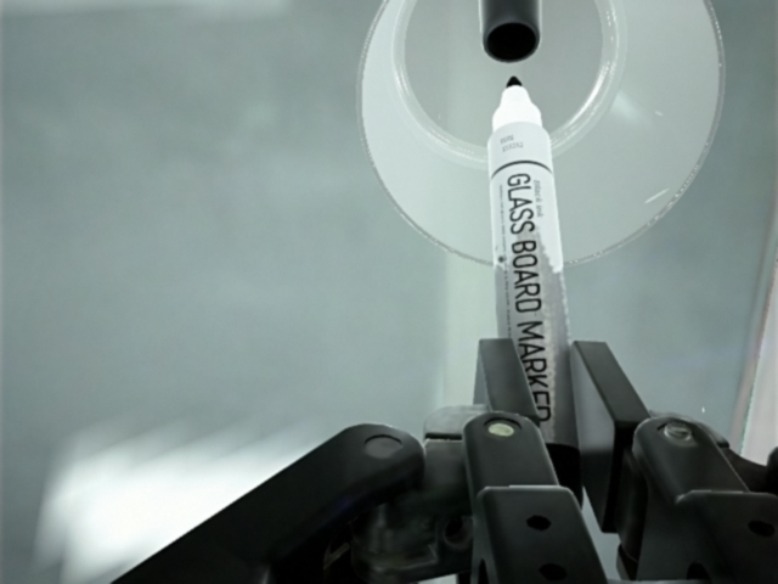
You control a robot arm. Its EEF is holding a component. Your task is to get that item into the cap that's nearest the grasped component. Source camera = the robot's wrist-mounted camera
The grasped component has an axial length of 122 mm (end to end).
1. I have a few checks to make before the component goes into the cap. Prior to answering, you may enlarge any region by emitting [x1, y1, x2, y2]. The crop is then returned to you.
[400, 0, 590, 190]
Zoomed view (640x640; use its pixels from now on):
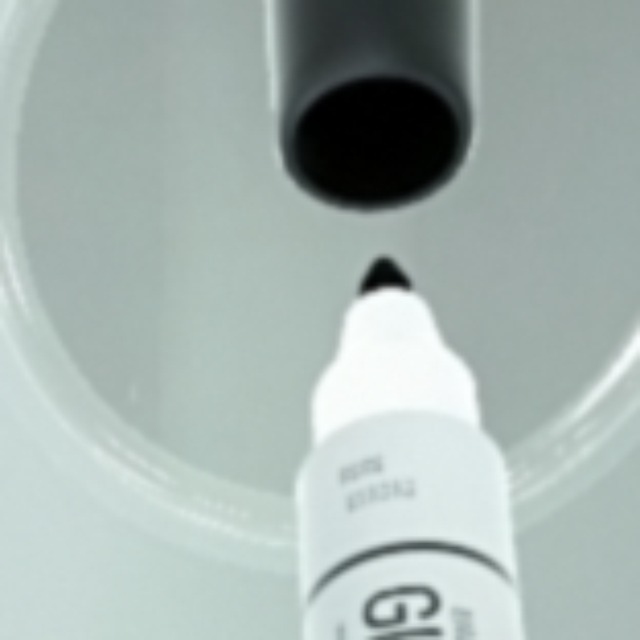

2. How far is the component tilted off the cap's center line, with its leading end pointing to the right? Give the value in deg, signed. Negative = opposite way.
-2

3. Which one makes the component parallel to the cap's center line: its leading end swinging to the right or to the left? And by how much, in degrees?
Right, 2°

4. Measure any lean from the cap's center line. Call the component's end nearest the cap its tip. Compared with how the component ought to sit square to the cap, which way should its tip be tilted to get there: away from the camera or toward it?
Toward it

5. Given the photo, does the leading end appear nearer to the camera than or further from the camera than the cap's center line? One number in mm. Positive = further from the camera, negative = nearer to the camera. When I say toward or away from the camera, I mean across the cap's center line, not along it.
4.1

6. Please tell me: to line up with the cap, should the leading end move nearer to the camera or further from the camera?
Nearer

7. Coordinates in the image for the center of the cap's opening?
(375, 141)

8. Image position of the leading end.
(383, 262)

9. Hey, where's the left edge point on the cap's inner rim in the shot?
(292, 148)

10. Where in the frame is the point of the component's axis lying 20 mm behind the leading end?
(397, 443)

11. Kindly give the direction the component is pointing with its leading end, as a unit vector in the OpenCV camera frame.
[0.03, -0.84, 0.55]

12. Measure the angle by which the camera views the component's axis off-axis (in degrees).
43°

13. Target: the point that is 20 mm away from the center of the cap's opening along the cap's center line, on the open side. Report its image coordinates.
(381, 323)

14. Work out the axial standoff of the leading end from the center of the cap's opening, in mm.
9.4 mm

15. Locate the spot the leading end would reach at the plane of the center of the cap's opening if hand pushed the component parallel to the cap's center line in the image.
(380, 179)

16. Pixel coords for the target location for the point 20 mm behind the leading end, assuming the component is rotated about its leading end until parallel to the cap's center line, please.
(389, 451)
